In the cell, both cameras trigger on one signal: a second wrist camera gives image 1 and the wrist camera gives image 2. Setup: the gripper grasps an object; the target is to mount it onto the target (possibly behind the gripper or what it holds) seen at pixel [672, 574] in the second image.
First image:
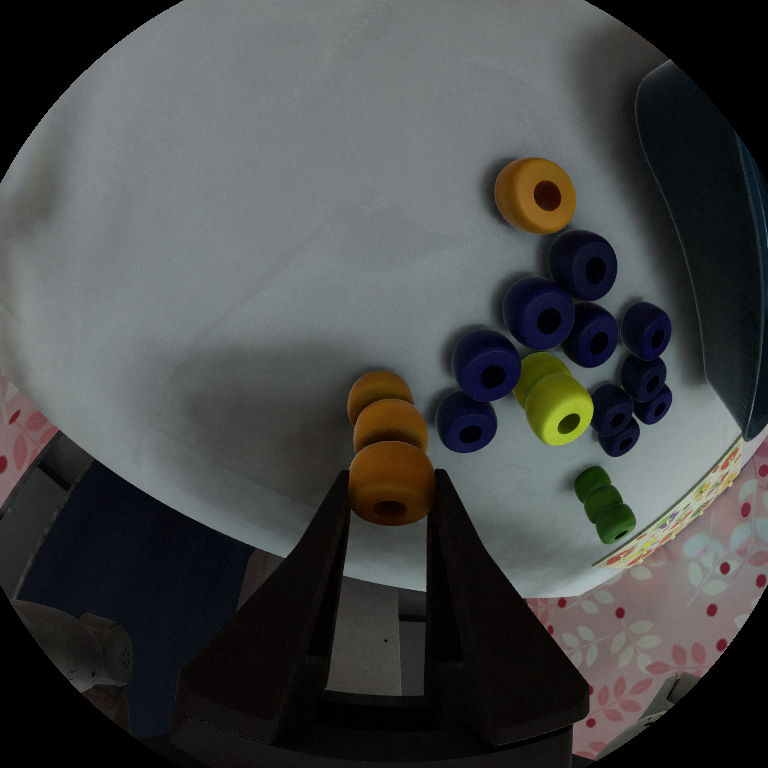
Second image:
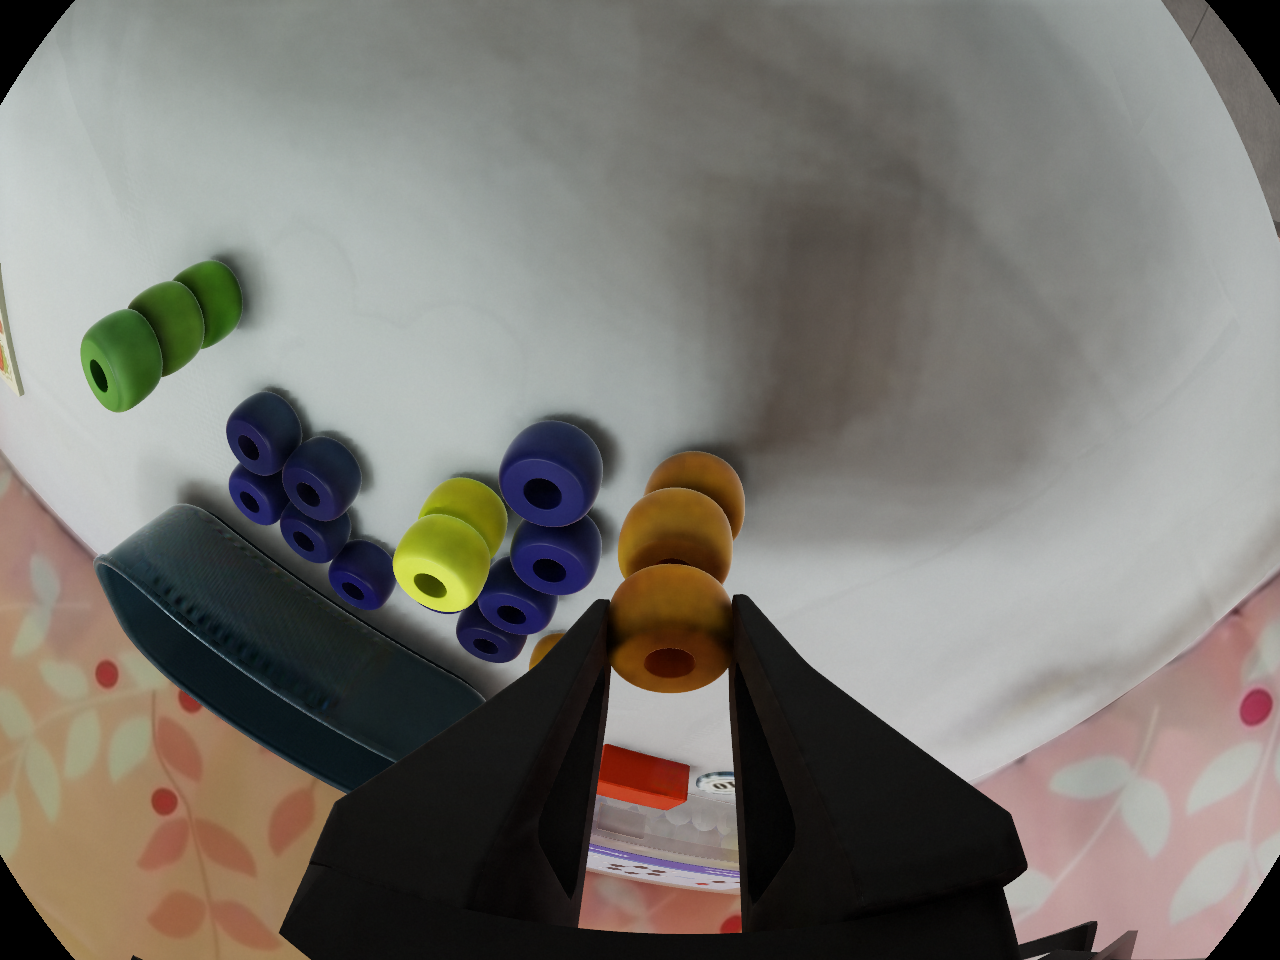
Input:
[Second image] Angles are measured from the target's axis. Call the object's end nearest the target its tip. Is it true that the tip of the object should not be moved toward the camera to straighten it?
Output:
No

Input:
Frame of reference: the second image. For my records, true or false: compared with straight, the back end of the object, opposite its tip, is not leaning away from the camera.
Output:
True

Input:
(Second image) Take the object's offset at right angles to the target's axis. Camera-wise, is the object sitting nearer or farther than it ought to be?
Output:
farther

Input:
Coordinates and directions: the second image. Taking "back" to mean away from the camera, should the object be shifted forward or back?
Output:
forward

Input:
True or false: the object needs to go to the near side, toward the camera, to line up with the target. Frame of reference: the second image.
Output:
True

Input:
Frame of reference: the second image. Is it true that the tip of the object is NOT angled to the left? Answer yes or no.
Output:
no

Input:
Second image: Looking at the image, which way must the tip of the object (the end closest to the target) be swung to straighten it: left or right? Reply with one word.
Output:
right

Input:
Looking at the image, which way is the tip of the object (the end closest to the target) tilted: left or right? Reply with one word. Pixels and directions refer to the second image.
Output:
left
